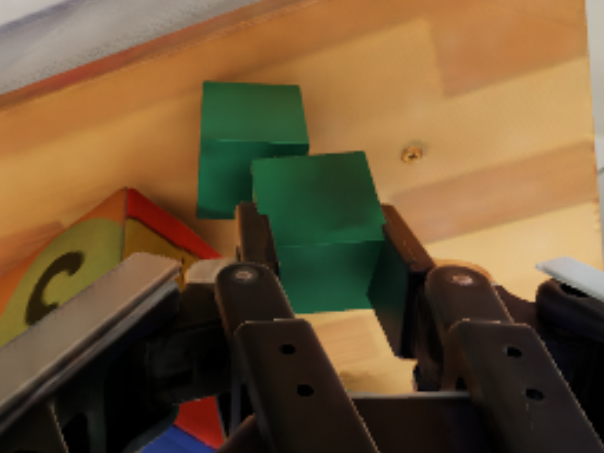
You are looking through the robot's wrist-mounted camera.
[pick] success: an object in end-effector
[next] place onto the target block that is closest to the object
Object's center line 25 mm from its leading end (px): (320, 267)
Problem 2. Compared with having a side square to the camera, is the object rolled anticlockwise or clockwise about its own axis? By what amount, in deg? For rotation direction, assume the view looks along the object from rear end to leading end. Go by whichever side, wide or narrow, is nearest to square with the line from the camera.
Clockwise, 9°
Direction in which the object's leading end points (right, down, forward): [-0.04, -0.71, 0.71]
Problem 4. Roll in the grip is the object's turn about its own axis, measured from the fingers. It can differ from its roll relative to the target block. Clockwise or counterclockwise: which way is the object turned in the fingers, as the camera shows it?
counterclockwise
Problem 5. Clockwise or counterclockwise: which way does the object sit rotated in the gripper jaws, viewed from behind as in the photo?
Counterclockwise
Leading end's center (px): (306, 191)
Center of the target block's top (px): (250, 183)
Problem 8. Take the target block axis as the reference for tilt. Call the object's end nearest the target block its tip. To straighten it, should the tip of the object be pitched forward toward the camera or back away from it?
The tip should be pitched back away from the camera.
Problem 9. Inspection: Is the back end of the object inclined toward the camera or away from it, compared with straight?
The back end is inclined 7° away from the camera.
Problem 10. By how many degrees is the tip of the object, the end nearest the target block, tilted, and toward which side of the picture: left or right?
2° to the left
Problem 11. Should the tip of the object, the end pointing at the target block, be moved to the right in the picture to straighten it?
Yes
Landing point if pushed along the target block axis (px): (305, 184)
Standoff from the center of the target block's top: 3.2 mm
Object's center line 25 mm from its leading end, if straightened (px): (316, 260)
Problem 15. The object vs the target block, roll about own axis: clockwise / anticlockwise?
Anticlockwise
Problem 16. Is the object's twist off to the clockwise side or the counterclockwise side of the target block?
counterclockwise
